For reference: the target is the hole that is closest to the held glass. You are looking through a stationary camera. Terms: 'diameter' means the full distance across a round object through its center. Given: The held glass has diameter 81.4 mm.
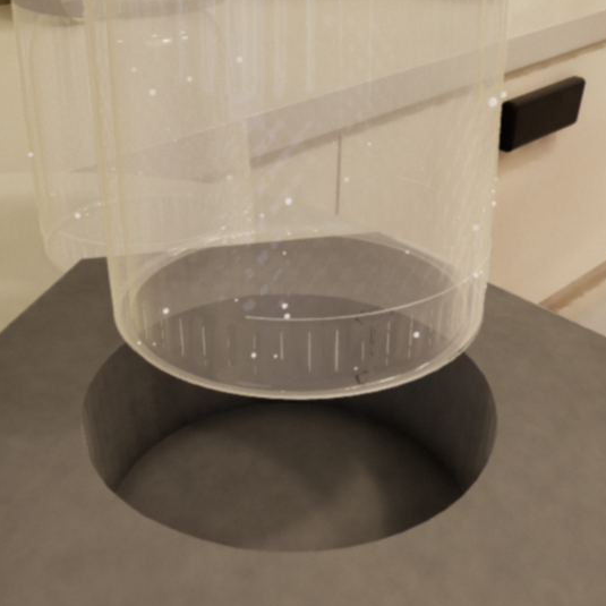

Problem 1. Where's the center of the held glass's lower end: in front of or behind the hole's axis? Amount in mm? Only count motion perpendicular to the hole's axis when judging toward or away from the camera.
28.5 mm behind
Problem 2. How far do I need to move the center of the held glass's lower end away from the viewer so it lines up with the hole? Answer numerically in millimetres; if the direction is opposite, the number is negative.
-28.5
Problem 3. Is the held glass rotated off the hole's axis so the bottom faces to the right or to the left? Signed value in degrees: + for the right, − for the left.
1
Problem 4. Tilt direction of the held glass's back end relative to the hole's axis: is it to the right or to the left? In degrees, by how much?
1° left
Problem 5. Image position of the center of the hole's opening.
(290, 397)
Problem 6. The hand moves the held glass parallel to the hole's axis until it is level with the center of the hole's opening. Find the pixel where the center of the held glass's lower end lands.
(299, 321)
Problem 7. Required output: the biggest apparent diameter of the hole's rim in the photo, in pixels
415
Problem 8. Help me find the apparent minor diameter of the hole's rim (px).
258
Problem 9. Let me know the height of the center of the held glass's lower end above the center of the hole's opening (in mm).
5.5
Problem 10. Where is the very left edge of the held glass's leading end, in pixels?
(117, 301)
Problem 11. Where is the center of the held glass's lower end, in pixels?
(299, 300)
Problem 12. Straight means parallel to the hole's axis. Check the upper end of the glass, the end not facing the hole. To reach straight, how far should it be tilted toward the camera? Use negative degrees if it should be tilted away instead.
3°
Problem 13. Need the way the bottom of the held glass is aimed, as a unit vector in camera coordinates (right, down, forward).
[0.00, 0.81, 0.59]
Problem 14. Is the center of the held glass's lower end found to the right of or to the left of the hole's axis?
Right
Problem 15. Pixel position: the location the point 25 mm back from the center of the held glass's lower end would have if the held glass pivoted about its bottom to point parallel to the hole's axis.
(300, 194)
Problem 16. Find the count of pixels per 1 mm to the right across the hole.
5.0
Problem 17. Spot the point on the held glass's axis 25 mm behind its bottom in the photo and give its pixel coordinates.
(299, 191)
